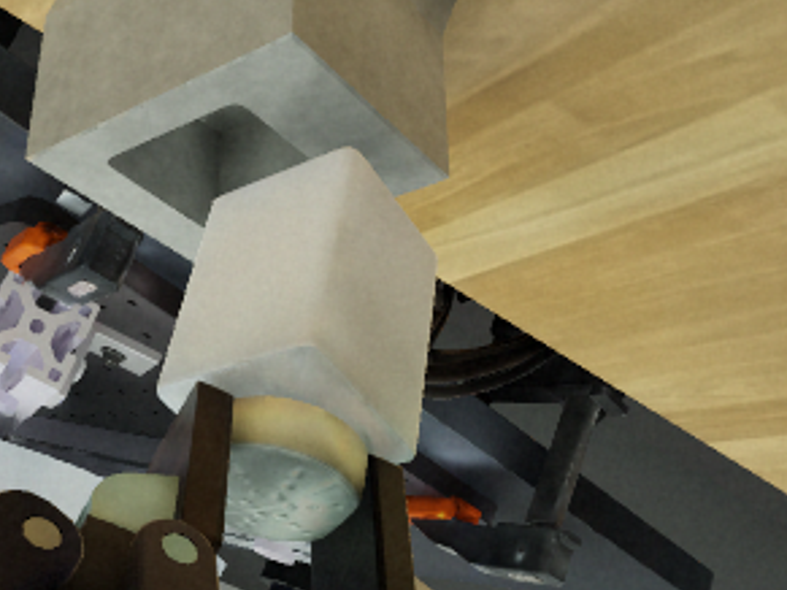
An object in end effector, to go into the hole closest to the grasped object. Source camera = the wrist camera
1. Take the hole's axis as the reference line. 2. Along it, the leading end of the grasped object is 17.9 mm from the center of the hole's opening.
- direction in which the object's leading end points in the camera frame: [0.18, -0.75, 0.63]
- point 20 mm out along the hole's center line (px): (220, 253)
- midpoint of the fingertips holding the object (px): (273, 463)
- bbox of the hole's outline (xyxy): [101, 100, 344, 234]
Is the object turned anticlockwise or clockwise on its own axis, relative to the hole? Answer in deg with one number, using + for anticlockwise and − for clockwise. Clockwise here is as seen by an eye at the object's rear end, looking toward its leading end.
-1
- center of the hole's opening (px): (224, 174)
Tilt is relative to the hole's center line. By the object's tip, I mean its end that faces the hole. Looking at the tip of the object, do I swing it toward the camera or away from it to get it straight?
Toward
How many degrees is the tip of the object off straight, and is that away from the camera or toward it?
14°, away from the camera
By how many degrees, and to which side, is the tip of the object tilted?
9° to the right
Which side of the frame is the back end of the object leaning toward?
Left
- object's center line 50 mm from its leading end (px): (286, 423)
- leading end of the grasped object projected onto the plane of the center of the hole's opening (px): (327, 154)
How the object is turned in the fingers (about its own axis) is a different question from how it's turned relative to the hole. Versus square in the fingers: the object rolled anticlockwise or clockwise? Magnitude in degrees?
clockwise, 30 degrees
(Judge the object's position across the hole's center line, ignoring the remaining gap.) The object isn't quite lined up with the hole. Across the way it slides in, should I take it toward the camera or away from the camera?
away
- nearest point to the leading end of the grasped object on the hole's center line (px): (220, 245)
